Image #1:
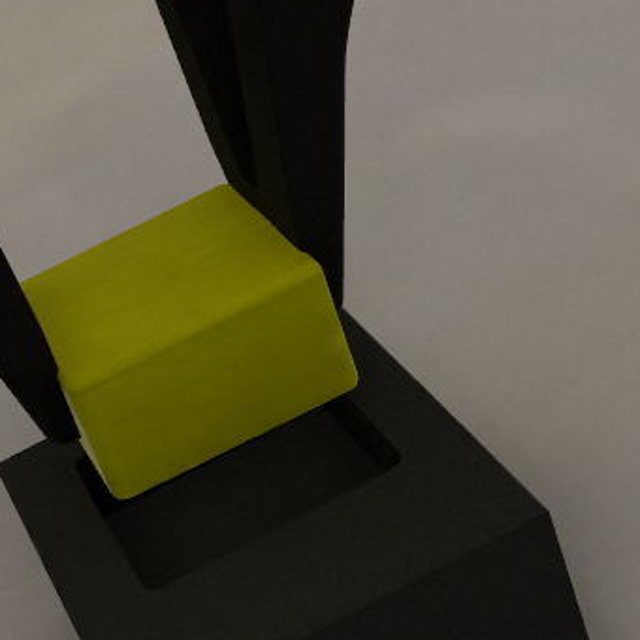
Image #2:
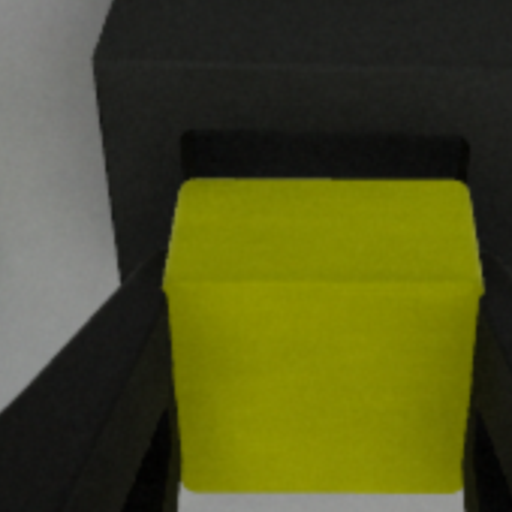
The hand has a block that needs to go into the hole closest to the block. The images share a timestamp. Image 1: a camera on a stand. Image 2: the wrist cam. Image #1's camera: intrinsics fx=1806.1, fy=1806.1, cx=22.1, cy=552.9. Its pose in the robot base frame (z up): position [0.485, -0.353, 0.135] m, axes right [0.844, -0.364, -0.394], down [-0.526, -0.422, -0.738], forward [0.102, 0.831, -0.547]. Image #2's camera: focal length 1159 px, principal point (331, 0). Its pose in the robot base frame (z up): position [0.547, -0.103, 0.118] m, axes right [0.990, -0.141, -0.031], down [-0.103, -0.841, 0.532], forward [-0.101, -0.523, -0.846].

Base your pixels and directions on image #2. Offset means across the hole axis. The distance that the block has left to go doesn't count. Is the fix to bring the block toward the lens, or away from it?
Away from the lens, 2.2 mm.

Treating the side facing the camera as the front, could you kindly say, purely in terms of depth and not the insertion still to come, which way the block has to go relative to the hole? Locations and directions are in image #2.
Toward the back

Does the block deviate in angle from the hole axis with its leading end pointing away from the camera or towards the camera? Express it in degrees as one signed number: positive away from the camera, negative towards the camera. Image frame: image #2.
1
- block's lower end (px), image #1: (198, 392)
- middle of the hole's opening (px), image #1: (228, 461)
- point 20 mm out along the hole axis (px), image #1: (164, 314)
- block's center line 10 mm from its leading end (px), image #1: (168, 316)
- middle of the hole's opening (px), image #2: (324, 240)
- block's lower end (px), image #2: (324, 282)
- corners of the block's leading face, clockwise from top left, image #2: (178, 174), (469, 175), (453, 377), (195, 376)
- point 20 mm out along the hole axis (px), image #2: (316, 388)
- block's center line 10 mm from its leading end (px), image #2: (323, 357)
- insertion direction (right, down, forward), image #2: [0.03, -0.53, 0.85]
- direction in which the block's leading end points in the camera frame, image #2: [0.00, -0.51, 0.86]
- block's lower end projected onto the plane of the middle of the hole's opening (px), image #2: (327, 225)
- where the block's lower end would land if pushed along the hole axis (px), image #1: (224, 451)
